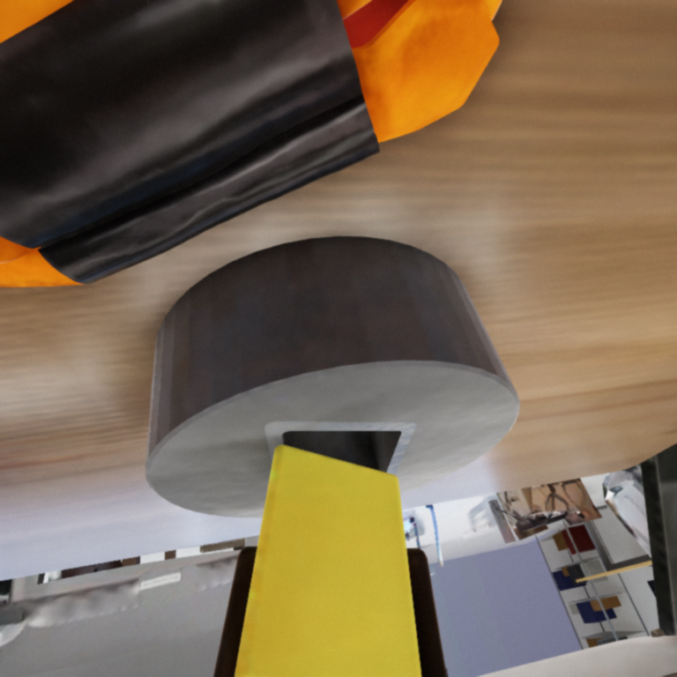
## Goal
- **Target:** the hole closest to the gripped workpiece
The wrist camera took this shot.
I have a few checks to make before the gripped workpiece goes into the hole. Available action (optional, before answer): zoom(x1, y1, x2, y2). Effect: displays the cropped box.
zoom(110, 287, 500, 677)
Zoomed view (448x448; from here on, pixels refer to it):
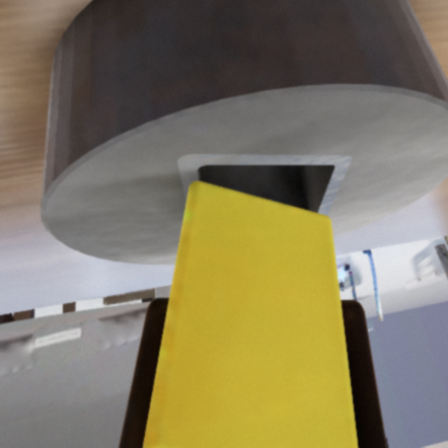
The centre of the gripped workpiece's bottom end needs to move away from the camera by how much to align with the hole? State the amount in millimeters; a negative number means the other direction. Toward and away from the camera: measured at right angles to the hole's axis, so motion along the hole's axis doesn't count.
2.9
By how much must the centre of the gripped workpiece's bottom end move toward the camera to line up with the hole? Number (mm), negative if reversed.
-2.9
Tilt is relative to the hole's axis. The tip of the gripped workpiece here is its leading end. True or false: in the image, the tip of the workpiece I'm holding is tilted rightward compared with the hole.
True
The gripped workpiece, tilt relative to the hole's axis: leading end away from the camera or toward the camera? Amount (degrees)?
20 degrees away
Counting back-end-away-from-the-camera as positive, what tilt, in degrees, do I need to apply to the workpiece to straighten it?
20 degrees
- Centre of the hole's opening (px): [266, 202]
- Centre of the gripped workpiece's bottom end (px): [261, 259]
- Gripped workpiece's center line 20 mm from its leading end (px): [259, 363]
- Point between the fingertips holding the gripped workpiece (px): [258, 322]
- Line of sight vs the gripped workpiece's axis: 57 degrees
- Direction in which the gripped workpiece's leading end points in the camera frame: [0.02, -0.57, 0.82]
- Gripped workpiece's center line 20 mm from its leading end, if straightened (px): [280, 371]
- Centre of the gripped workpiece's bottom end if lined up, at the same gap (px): [276, 259]
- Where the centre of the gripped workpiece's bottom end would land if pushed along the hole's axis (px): [251, 200]
